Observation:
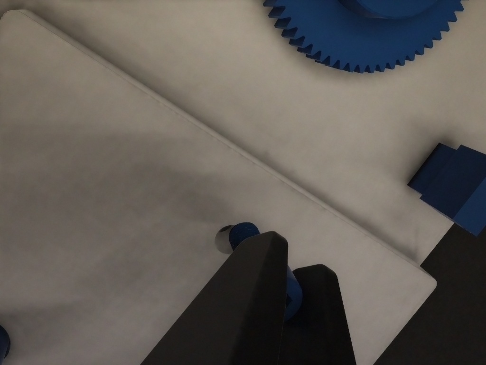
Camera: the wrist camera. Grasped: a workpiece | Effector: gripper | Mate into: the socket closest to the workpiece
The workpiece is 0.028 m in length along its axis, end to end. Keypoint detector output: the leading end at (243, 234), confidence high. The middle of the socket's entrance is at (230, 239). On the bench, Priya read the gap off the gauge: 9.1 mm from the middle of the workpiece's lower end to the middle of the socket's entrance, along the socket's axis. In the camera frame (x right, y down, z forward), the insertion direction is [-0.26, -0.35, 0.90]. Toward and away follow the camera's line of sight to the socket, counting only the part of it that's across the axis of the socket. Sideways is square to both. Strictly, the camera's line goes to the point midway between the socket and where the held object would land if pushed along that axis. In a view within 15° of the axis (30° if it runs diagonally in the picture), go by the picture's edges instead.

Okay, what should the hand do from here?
Swing the workpiece's back end 3 degrees right and 3 degrees towards the camera, pivoting on its leading end. Move the workpiece 4 mm left and 5 mm away from the camera. Then push it straight in.
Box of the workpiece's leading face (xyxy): [228, 221, 258, 247]
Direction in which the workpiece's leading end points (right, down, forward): [-0.23, -0.41, 0.88]
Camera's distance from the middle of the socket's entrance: 13.2 cm
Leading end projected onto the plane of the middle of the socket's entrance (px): (234, 219)
